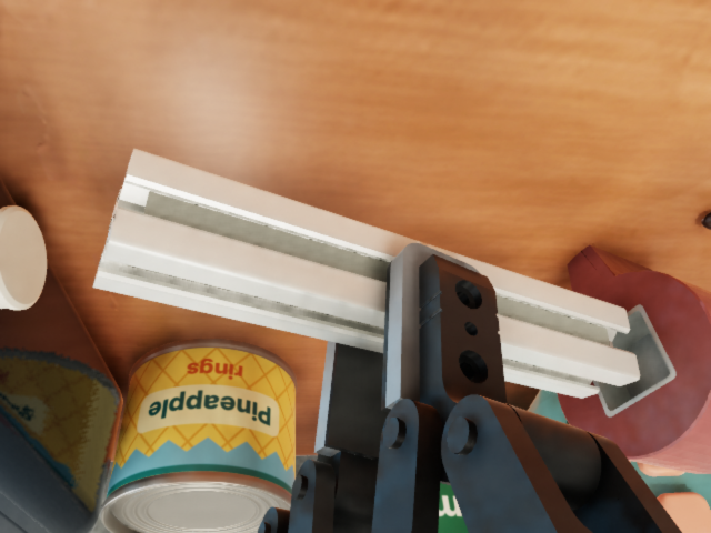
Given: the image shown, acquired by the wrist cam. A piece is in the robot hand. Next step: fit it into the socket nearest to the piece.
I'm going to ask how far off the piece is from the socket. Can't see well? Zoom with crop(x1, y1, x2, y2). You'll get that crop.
crop(401, 200, 711, 510)
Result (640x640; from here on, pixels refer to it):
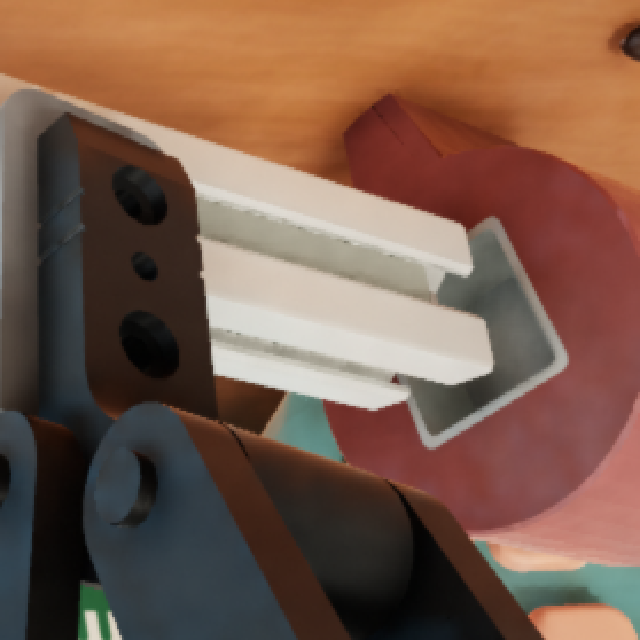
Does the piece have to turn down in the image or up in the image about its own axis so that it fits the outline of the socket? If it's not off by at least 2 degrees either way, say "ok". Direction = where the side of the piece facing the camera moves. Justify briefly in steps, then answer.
Across its leading end, its midline runs from (400, 247) to (428, 393)
Matched to the socket, that would run from (387, 255) to (443, 385)
So it's rolled about 14° down in the image
Answer: up
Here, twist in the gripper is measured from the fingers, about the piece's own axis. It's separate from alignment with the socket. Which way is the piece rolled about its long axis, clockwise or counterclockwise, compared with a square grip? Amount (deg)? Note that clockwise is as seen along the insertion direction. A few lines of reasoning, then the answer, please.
Across its leading end, its midline runs from (400, 247) to (428, 393)
Square in the fingers, that would run from (394, 250) to (434, 390)
So it's rolled about 6° clockwise
Answer: clockwise, 6 degrees
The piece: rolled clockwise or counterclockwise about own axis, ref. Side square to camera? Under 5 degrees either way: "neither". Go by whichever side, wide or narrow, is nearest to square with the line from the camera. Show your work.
Across its leading end, its midline runs from (400, 247) to (428, 393)
Square to the camera, that would run from (433, 243) to (394, 392)
So it's rolled about 30° counterclockwise
Answer: counterclockwise
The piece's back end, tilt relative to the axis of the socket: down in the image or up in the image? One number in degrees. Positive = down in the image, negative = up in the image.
1
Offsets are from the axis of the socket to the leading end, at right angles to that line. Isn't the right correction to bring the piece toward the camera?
No
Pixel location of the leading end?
(414, 317)
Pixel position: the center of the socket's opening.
(461, 332)
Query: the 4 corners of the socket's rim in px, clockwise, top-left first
(378, 307), (491, 225), (558, 360), (430, 439)
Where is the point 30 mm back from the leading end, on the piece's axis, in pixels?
(247, 272)
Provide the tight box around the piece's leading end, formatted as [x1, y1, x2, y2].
[344, 220, 495, 412]
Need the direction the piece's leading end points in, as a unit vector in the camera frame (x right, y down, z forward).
[0.88, 0.25, 0.41]
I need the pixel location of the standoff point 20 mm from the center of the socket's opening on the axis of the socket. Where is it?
(359, 301)
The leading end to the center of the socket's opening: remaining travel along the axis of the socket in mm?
11.8 mm
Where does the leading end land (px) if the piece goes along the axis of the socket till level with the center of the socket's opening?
(473, 335)
